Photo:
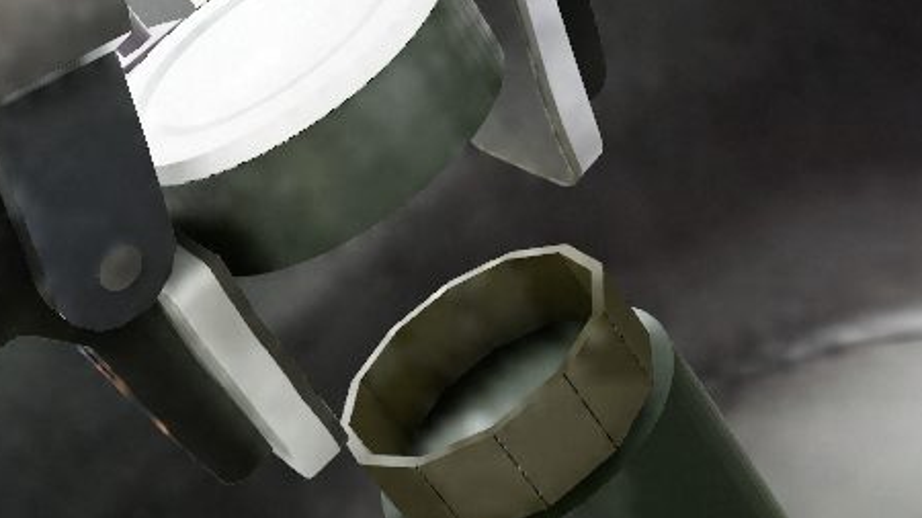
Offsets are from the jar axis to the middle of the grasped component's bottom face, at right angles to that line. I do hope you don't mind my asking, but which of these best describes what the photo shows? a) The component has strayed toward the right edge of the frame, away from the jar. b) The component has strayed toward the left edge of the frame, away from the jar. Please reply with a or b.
a

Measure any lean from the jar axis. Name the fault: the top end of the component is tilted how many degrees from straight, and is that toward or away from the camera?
8 degrees toward the camera

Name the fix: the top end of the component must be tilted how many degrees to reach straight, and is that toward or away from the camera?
8 degrees away from the camera

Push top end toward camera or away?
away
